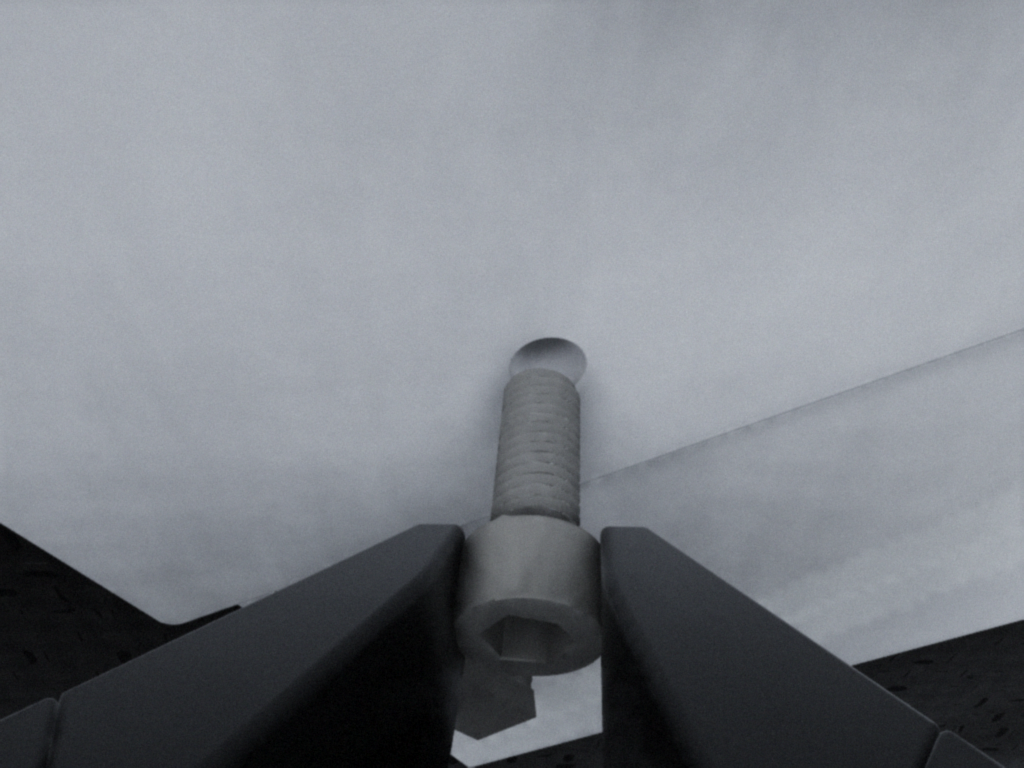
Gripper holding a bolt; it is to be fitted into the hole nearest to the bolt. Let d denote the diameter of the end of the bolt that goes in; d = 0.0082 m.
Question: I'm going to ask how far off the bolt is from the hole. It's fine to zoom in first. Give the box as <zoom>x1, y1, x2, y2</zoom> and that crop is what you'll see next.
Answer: <zoom>270, 190, 790, 710</zoom>
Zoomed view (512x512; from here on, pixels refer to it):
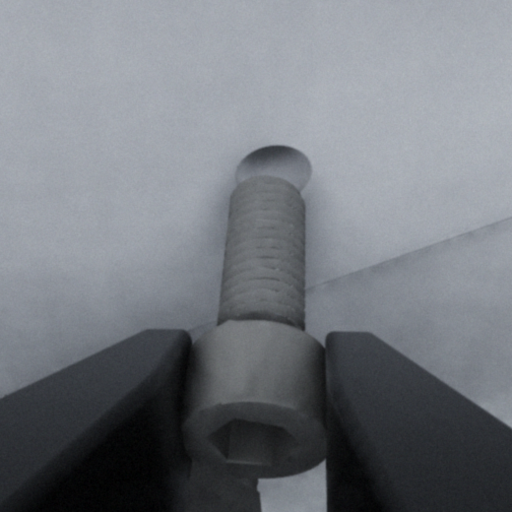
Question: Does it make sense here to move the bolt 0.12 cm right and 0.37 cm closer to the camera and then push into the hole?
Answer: No. That move goes the wrong way. Swing the bolt's rear end 8° right, pivoting on its leading end. Move the bolt 0.12 cm right and 0.37 cm farther from the camera. Then slide it straight in.
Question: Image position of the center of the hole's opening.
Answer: [273, 175]
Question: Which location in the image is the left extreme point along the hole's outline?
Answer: [236, 181]
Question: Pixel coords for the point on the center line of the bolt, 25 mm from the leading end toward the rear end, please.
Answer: [256, 409]
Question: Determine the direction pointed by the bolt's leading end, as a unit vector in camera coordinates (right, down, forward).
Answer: [0.07, -0.69, 0.72]
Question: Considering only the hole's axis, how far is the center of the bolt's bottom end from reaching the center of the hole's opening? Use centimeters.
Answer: 0.81 cm
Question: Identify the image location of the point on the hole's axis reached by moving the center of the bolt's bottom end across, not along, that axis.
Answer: [282, 224]
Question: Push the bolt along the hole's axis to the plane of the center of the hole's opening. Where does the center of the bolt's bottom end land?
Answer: [260, 154]
